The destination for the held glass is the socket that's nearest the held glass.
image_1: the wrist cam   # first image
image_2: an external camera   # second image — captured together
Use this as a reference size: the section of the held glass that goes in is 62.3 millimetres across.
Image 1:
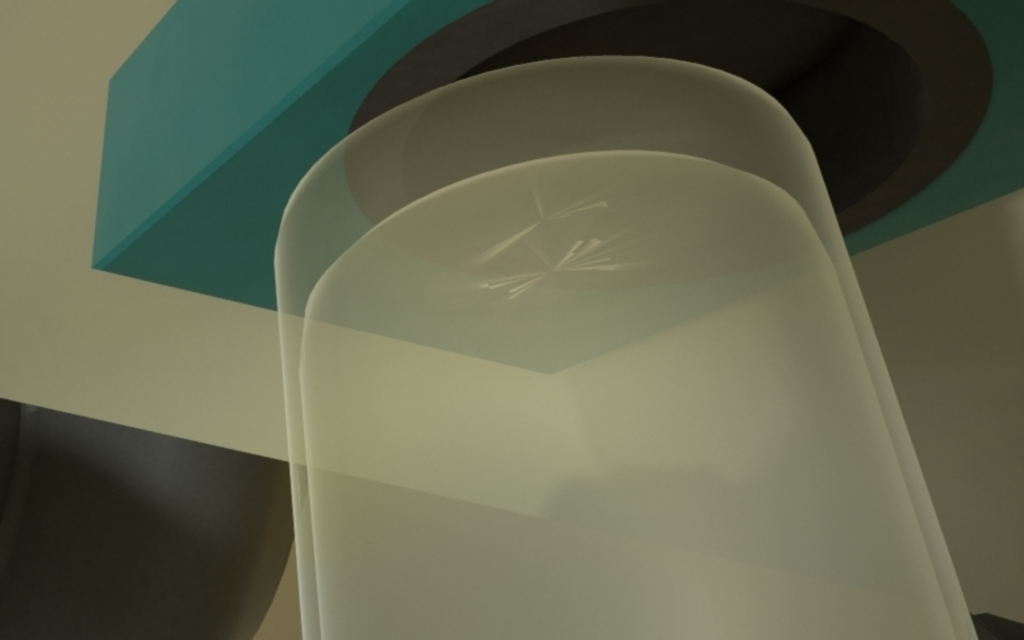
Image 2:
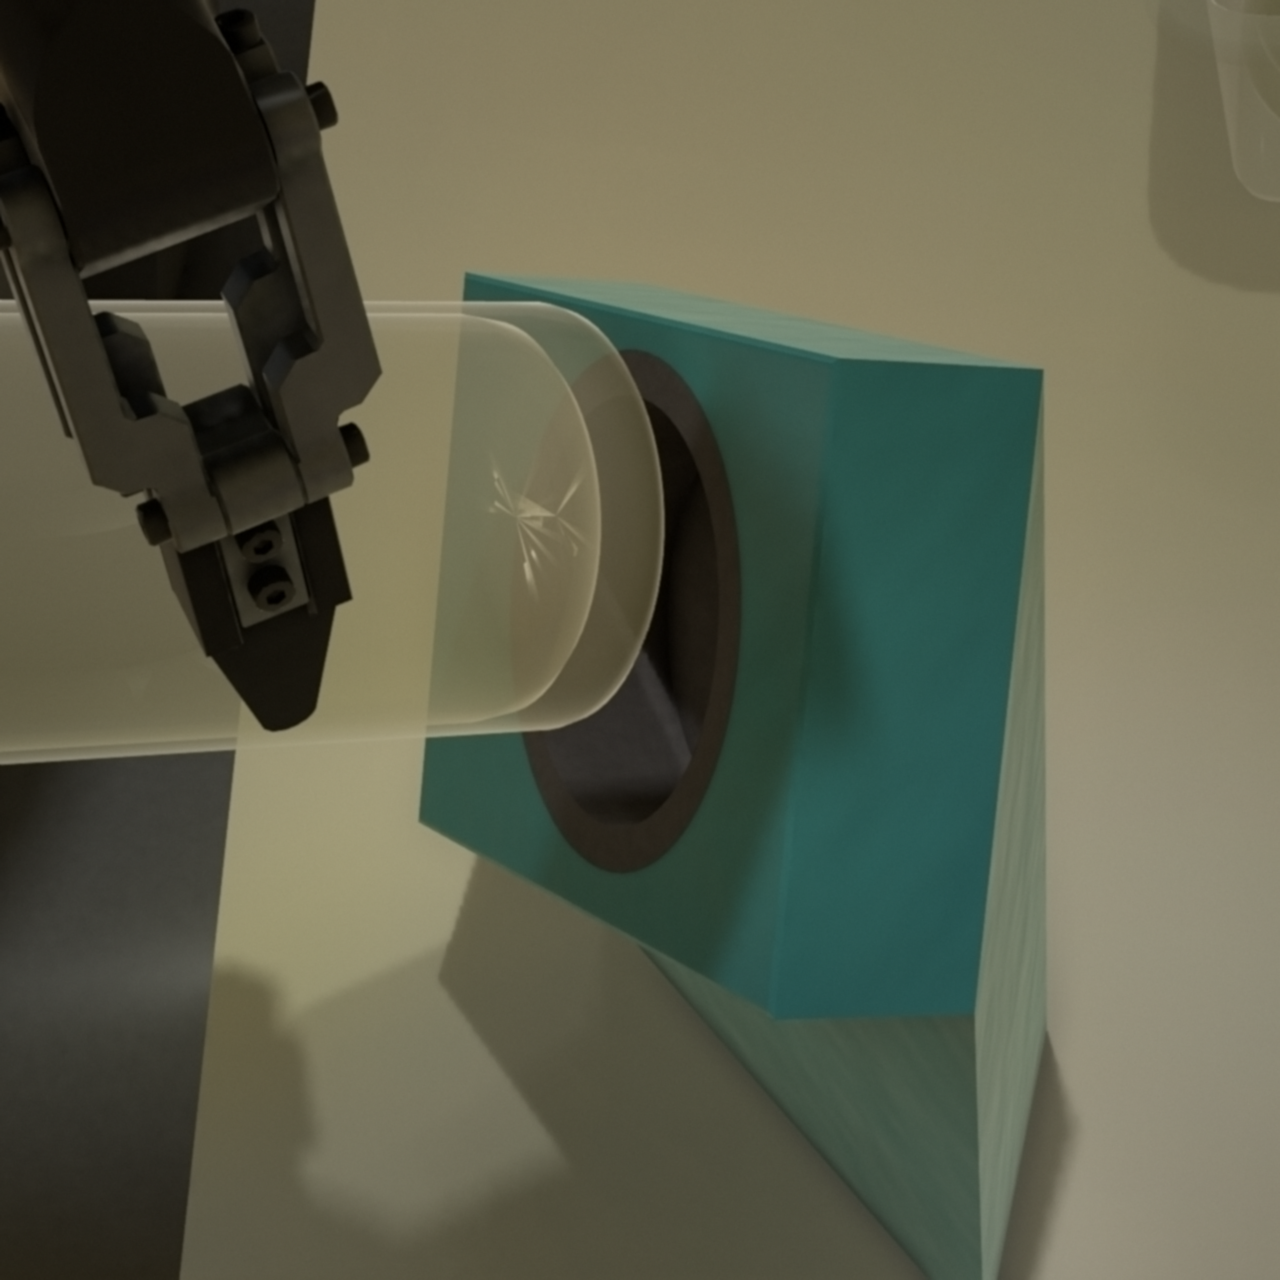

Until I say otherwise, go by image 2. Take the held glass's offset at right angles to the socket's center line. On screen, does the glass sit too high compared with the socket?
Yes

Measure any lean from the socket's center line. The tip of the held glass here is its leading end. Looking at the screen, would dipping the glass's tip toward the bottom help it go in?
Yes

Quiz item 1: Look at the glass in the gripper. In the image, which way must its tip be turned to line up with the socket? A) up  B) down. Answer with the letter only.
B

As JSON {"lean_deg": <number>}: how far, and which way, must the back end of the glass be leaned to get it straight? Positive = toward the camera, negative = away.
{"lean_deg": -6}

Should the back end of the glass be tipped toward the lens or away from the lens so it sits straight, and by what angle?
Away from the lens, 6°

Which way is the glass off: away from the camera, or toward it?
away

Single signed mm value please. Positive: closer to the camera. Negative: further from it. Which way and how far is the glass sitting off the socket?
-6.3
